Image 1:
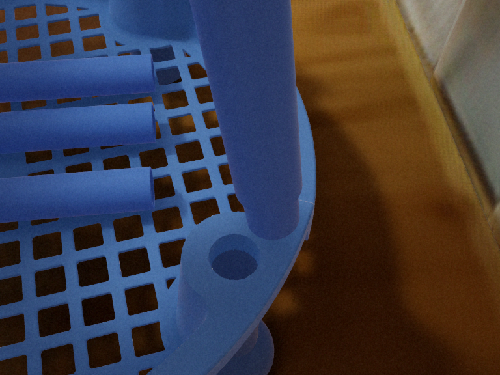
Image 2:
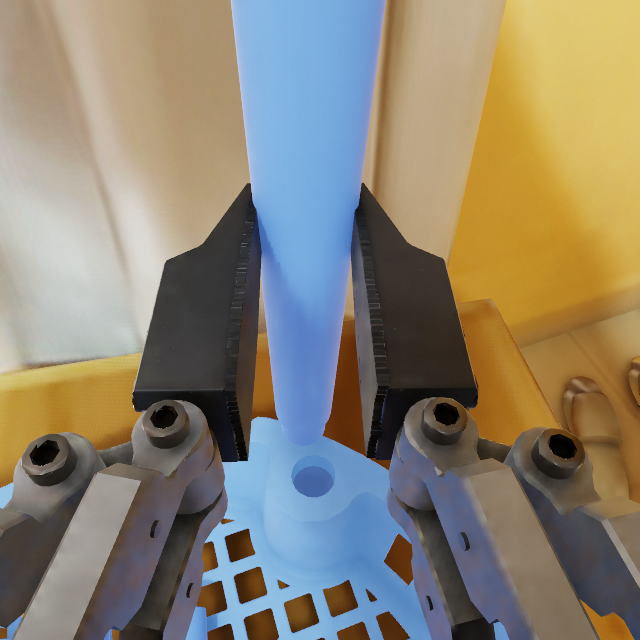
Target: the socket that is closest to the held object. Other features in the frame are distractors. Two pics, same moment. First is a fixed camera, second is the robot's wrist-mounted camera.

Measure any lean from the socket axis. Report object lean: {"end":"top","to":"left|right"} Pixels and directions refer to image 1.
{"end":"top","to":"left"}
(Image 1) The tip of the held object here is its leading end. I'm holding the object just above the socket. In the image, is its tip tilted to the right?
Yes
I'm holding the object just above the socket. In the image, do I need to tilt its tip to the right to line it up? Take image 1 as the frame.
No
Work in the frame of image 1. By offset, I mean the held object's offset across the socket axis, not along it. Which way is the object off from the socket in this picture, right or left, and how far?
Right, 12.8 mm
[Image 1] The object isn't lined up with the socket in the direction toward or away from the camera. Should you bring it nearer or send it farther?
Nearer
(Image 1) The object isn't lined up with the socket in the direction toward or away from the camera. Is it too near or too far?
Too far
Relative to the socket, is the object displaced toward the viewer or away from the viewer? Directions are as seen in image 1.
Away from the viewer
